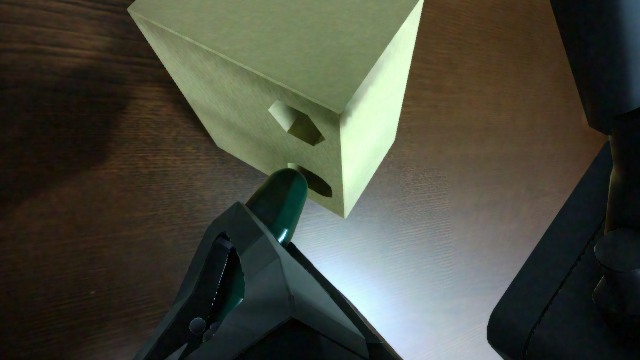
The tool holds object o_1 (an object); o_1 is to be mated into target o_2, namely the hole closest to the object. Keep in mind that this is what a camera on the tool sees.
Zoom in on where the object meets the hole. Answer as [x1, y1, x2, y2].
[110, 40, 430, 360]
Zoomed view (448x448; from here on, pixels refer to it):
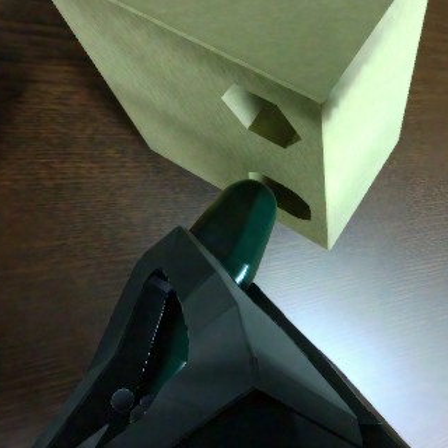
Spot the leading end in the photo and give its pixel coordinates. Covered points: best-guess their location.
(260, 185)
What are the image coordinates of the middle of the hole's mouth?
(280, 196)
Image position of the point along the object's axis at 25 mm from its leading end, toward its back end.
(214, 266)
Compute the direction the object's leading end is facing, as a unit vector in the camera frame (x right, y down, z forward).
[0.44, -0.82, 0.37]
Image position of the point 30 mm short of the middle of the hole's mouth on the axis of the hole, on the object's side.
(219, 285)
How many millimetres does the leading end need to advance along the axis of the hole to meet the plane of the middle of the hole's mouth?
2.9 mm
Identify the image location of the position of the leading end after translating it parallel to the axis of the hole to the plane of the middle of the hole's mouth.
(266, 177)
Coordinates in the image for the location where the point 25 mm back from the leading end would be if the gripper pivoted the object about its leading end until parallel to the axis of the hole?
(206, 263)
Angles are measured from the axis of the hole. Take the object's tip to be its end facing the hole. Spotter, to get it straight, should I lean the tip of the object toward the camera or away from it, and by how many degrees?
Toward the camera, 4.6°
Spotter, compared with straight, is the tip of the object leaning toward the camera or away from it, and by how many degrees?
Away from the camera, 4.6°
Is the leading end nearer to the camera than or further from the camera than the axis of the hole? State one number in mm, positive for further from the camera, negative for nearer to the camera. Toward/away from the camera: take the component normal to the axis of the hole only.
-8.2
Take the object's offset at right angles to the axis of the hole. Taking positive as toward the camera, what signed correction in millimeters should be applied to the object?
-8.2 mm
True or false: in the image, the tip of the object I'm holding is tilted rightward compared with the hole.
False
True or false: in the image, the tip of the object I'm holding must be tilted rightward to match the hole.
True
